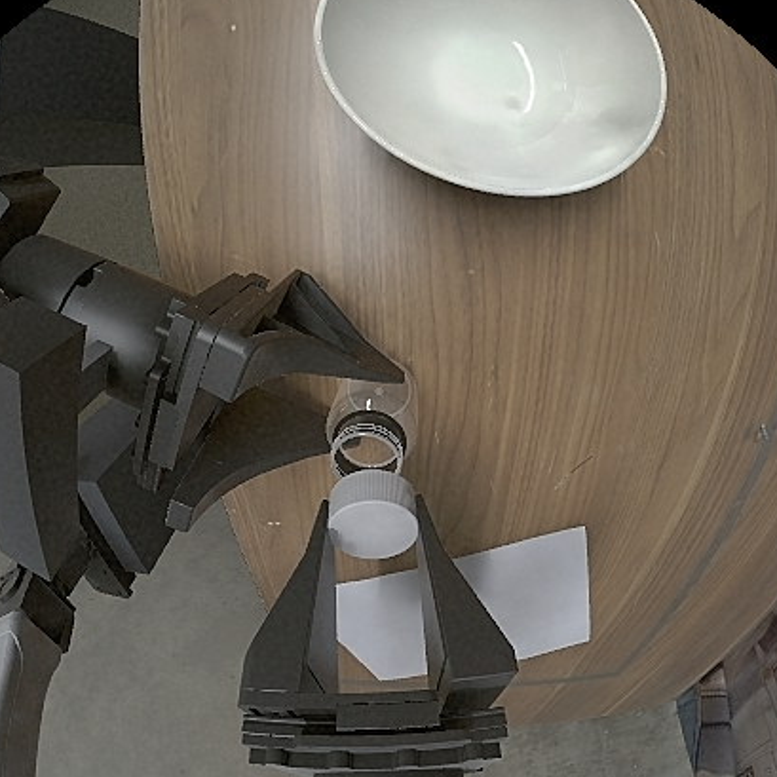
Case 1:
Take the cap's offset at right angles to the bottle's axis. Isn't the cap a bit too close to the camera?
No

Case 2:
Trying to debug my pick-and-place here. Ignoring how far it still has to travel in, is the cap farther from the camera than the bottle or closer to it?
Farther

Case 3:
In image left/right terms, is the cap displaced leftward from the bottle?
No

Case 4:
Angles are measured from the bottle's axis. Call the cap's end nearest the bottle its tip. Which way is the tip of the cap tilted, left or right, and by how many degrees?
Left, 7 degrees

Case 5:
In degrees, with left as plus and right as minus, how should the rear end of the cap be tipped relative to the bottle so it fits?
+7°

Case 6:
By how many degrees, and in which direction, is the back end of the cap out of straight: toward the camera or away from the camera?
5°, away from the camera
